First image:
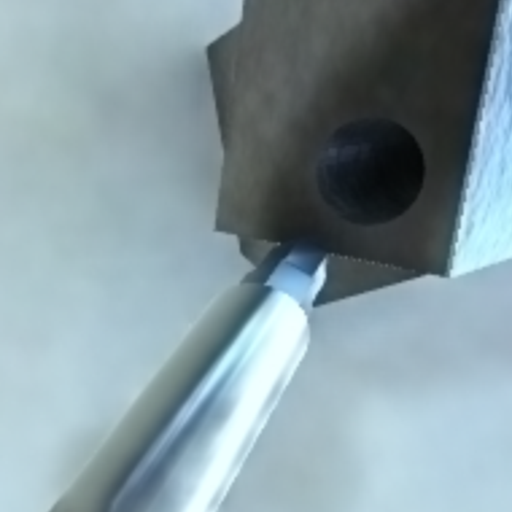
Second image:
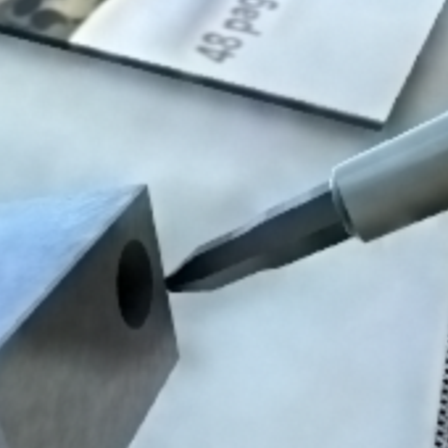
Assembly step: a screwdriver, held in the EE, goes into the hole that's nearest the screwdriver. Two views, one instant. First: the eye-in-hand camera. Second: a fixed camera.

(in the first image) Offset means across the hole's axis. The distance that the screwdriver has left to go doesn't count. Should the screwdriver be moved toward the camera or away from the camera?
toward the camera

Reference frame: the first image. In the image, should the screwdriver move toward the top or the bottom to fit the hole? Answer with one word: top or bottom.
top

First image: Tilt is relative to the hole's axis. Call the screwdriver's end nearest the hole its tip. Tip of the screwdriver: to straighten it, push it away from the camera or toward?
Toward

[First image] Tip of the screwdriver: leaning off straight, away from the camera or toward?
Away

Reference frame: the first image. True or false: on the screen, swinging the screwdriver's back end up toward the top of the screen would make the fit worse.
False

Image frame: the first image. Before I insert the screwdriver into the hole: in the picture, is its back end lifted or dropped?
Dropped

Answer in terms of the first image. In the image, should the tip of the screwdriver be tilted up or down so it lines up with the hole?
down
